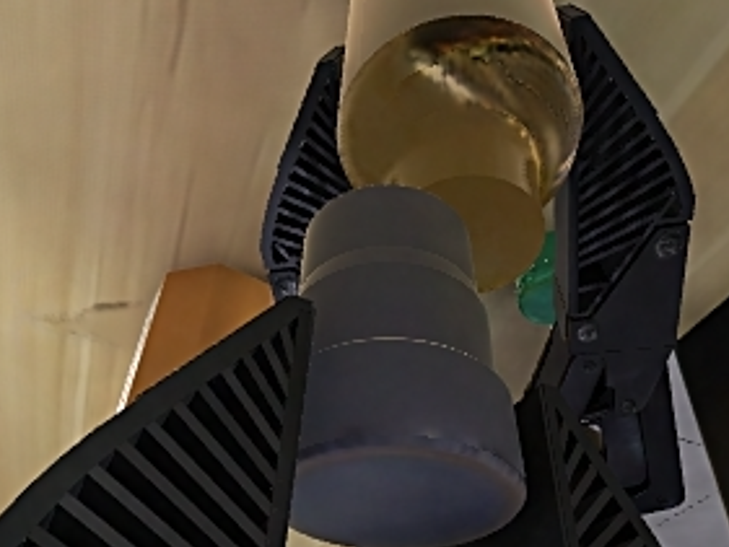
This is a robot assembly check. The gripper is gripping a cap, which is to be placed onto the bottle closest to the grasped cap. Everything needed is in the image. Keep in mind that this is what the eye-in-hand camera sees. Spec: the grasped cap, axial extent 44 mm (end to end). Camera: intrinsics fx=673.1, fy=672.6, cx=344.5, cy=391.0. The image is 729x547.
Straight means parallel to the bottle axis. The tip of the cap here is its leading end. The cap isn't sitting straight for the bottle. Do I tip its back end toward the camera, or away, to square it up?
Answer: Toward
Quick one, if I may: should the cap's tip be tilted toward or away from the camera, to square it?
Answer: Away
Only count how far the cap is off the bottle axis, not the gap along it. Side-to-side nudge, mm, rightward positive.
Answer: 12.7 mm
